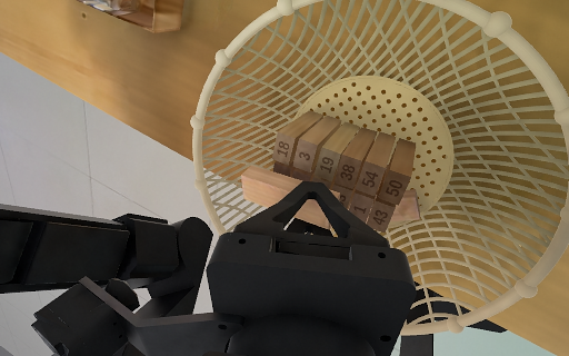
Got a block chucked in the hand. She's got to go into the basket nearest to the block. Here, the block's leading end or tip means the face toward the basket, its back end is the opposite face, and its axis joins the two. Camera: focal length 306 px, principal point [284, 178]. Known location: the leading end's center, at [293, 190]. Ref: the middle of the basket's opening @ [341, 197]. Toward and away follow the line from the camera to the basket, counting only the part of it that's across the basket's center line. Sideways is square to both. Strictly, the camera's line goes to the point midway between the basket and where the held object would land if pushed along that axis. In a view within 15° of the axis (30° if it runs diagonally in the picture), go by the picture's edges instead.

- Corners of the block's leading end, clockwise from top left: [251, 164], [340, 192], [337, 217], [253, 188]
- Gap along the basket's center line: 6.3 mm
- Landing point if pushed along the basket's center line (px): [296, 186]

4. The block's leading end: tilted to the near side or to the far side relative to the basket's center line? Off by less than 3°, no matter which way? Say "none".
Near side

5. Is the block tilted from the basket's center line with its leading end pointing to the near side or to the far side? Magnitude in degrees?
Near side, 10°
